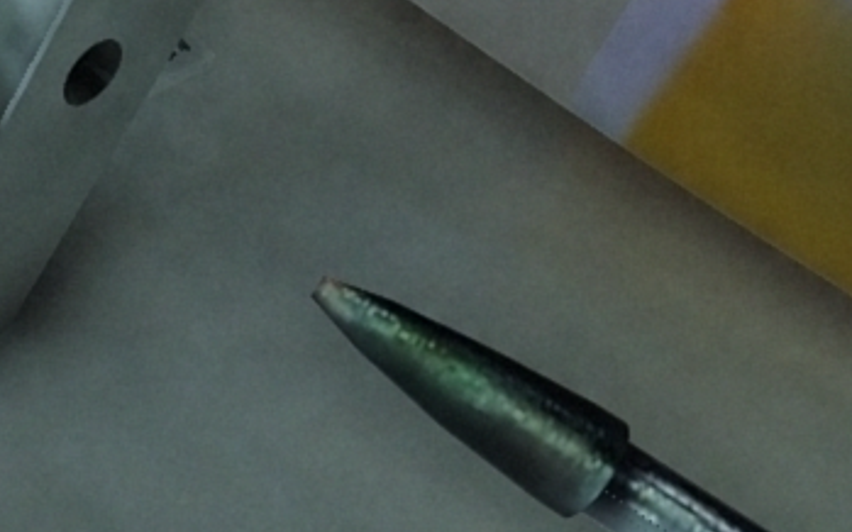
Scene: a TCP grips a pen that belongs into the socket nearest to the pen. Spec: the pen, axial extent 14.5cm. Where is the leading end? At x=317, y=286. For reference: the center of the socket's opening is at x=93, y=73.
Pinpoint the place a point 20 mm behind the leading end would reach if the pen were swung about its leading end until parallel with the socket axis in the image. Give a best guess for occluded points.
x=487, y=436
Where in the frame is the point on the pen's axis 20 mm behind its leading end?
x=503, y=406
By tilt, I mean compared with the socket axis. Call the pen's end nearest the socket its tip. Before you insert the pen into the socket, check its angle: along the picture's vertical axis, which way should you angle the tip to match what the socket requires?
Up
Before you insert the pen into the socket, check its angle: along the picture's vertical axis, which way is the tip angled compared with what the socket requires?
Down
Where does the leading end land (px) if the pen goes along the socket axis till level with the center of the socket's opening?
x=91, y=86
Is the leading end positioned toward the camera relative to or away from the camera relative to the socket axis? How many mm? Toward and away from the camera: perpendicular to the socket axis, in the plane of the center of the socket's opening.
Away, 2 mm
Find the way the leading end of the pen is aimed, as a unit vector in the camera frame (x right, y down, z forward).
[-0.83, -0.53, 0.17]
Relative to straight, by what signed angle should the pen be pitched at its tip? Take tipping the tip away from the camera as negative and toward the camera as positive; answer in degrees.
-9.3°
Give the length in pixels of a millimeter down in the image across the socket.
9.5
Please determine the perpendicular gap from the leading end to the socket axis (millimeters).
2 mm
